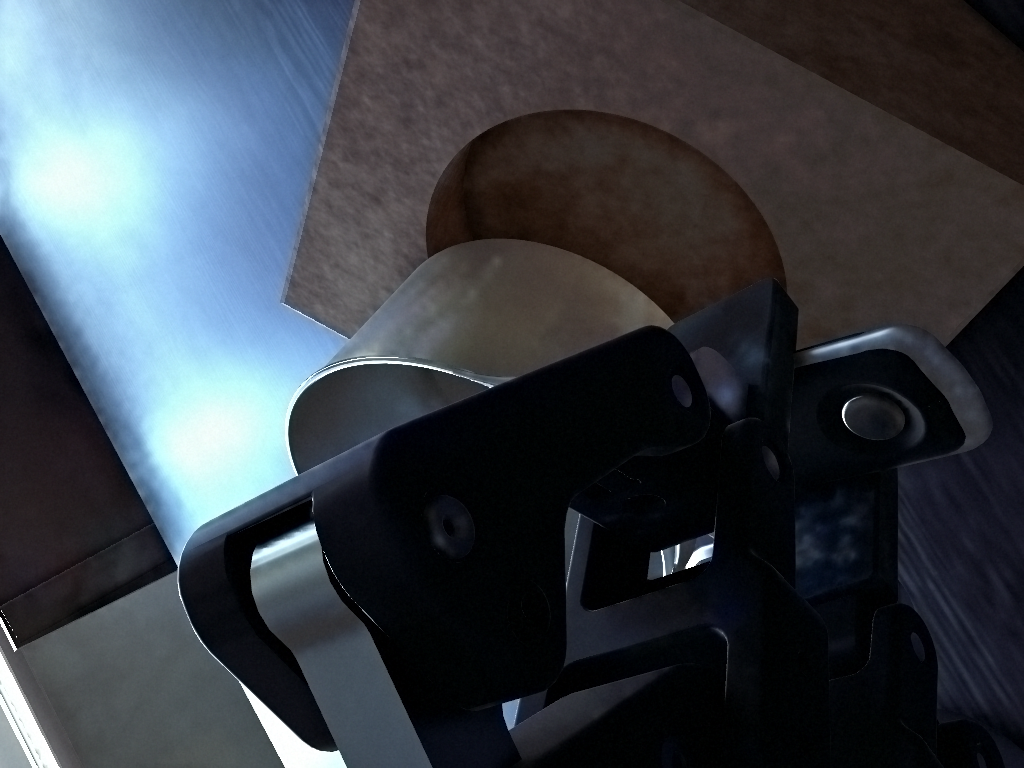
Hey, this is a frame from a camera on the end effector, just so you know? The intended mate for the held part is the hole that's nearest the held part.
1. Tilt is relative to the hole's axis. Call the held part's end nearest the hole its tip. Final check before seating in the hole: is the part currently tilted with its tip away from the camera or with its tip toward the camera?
It is tilted with its tip 5° toward the camera.
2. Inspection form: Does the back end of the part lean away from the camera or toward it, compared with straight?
The back end leans 5° away from the camera.
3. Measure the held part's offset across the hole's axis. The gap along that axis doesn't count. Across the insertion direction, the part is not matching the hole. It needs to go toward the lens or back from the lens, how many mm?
Toward the lens, 24.1 mm.
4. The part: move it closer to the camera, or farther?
Closer
